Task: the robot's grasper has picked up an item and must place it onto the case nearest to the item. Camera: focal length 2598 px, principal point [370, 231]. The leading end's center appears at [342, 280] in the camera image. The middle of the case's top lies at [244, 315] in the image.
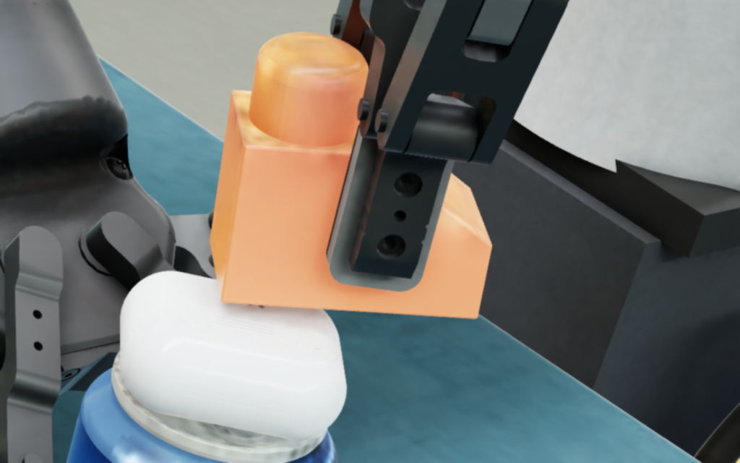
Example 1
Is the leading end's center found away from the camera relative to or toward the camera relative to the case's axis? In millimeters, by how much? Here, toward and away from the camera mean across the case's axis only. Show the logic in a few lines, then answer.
Leading end at [342, 280], case at [244, 315]
Gap along the axis ≈ 7.2 mm
Pushed straight on, it lands at [333, 306]
Its miss has a component of 34.5 px away from the camera
Scale that way ≈ 1.91 px/mm
Offset = 34.5 / 1.91 = 18.1 mm
Answer: 18.1 mm away

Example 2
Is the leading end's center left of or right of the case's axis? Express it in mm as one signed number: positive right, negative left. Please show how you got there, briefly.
Leading end at [342, 280], case at [244, 315]
Gap along the axis ≈ 7.2 mm
Pushed straight on, it lands at [333, 306]
Its miss has a component of 83.2 px right
Scale that way ≈ 4.24 px/mm
Offset = 83.2 / 4.24 = 19.6 mm
Answer: 19.6

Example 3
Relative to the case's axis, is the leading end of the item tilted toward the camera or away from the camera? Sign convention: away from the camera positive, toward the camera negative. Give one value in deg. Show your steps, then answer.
Leading end at [342, 280]
10 mm back along its center line: [348, 243]
If it were straight, that would be at [353, 244]
The difference has a component of 0.8 px toward the camera
At about 1.79 px/mm, that's 0.8 / 1.79 = 0.4 mm
Its tail end leans asin(0.4 / 10) = 2° that way, so its leading end points away from the camera
Answer: 2

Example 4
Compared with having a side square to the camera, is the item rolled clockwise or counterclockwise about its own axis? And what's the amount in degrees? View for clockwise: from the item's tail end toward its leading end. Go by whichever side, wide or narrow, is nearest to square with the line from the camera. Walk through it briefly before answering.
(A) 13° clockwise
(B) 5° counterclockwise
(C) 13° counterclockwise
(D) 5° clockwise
Across its leading end, its midline runs from [214, 272] to [466, 289]
Square to the camera, that would run from [215, 258] to [468, 302]
So it's rolled about 13° counterclockwise
Answer: C

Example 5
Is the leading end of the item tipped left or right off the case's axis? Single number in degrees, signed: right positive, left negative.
7

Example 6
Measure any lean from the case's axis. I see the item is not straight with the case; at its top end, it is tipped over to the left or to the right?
It is tipped to the left.

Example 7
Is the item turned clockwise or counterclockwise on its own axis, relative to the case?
Counterclockwise

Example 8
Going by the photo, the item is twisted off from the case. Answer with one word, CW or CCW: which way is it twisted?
CCW

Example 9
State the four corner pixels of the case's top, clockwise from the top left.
[157, 262], [324, 298], [334, 369], [159, 332]

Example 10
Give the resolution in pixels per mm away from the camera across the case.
2.0

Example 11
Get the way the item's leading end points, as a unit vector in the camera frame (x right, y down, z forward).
[-0.16, 0.88, 0.46]
